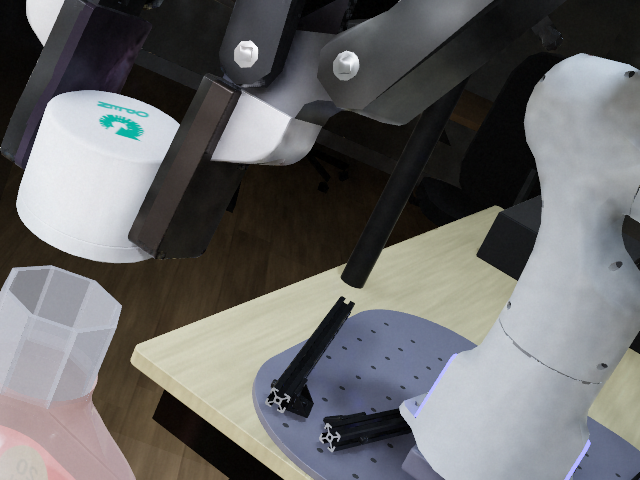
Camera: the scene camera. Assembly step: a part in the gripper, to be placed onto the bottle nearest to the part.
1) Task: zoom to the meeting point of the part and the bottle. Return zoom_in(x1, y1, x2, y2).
zoom_in(0, 50, 310, 360)
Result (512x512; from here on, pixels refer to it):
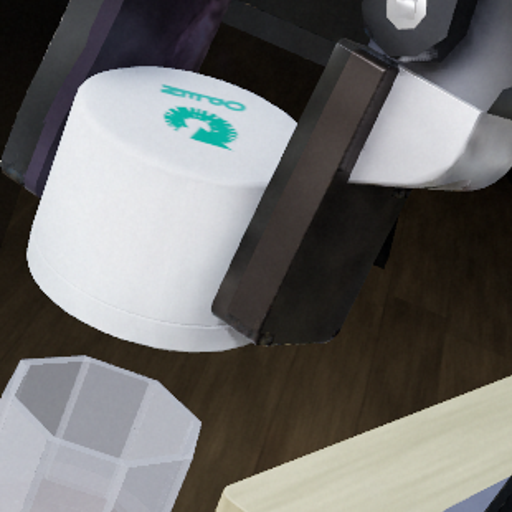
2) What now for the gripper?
Tilt the part's top 5° right and 7° away from the camera, pivoting on its bottom. Then push it straight on.
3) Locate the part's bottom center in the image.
[157, 278]
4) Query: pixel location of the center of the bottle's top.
[105, 408]
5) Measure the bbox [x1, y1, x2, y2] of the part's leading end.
[26, 211, 281, 353]
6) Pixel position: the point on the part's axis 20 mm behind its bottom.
[194, 144]
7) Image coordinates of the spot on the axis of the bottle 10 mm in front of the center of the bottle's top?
[129, 345]
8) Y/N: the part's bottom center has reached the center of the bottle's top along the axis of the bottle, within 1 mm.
no
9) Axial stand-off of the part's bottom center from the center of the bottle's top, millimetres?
20.4 mm
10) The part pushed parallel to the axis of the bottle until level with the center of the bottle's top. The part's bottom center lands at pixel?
[107, 409]
